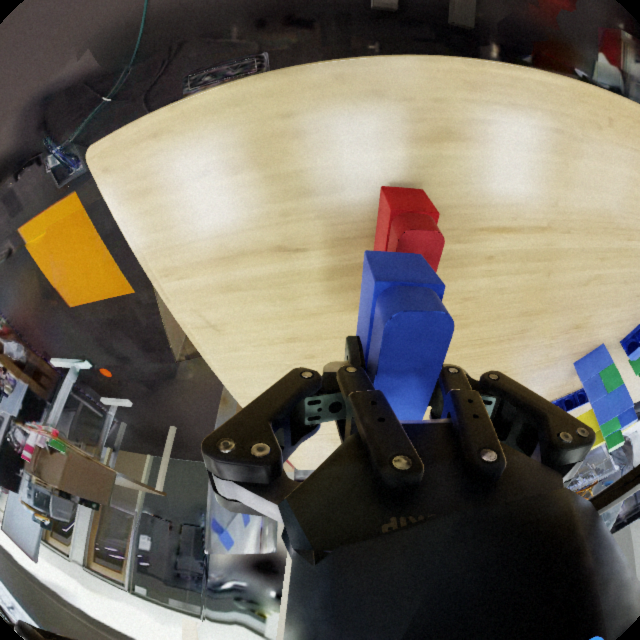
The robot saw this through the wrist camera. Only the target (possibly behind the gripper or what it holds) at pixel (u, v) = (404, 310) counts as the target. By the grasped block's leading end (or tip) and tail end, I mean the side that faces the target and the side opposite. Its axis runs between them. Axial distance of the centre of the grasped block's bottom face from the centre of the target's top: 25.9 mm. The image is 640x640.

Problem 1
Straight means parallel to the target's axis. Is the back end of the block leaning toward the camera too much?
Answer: Yes
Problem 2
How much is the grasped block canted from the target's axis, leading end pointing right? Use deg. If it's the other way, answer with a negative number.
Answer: -4
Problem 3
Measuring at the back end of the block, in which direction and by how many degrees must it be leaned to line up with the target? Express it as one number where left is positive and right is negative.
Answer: +4°
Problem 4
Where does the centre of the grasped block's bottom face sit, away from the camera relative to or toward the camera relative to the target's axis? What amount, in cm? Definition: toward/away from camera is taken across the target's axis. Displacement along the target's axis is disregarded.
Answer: away, 0.19 cm
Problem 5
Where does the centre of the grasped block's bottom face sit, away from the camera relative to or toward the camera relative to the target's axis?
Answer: away
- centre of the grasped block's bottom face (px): (379, 348)
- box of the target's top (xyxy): [372, 228, 448, 363]
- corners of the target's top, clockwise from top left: (399, 228), (448, 231), (406, 363), (372, 363)
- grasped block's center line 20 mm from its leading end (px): (383, 370)
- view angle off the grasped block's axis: 39°
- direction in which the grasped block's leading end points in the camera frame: [0.02, -0.53, 0.85]
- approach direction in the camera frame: [0.01, -0.73, 0.68]
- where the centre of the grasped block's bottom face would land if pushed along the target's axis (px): (374, 318)
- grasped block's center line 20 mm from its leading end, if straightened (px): (382, 375)
